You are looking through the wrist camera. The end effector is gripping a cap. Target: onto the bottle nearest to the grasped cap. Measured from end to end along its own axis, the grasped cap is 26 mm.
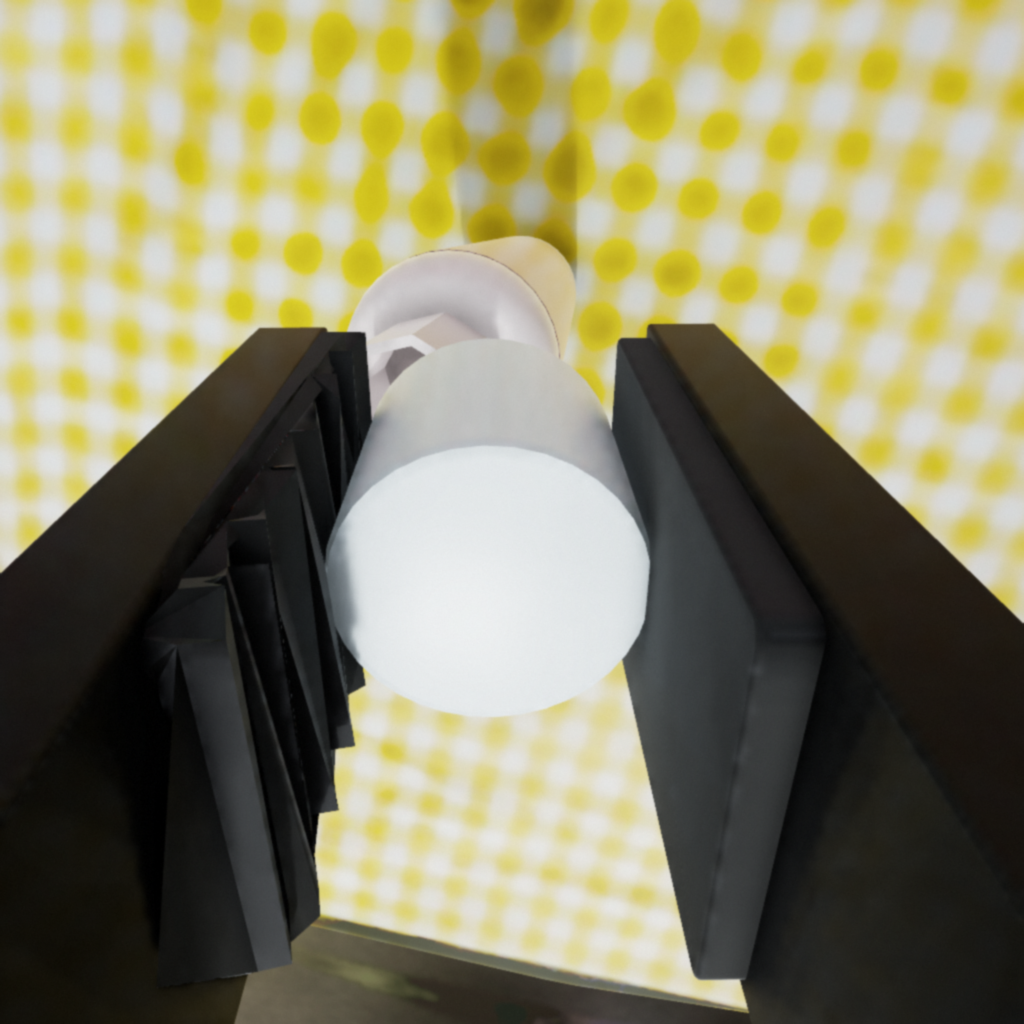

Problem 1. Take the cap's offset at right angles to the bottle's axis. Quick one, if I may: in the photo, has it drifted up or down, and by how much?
Up, 1.3 mm
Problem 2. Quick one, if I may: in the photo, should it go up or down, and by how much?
Down, 1.3 mm
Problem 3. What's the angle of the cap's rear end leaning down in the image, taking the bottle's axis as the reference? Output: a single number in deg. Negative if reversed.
7
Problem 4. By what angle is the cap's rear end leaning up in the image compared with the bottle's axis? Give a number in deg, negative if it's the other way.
-7
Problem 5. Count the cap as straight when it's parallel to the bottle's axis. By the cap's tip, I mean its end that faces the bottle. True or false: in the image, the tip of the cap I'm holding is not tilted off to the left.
False
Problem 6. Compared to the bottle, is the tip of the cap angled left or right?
Left.
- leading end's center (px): (490,457)
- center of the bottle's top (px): (403,412)
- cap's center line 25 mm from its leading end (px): (489,590)
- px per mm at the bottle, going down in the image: 7.3
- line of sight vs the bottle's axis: 20 degrees
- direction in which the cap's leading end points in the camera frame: [-0.02, -0.48, 0.88]
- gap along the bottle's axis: 22.2 mm
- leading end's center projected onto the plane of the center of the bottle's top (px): (514,406)
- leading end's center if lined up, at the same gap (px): (354,463)
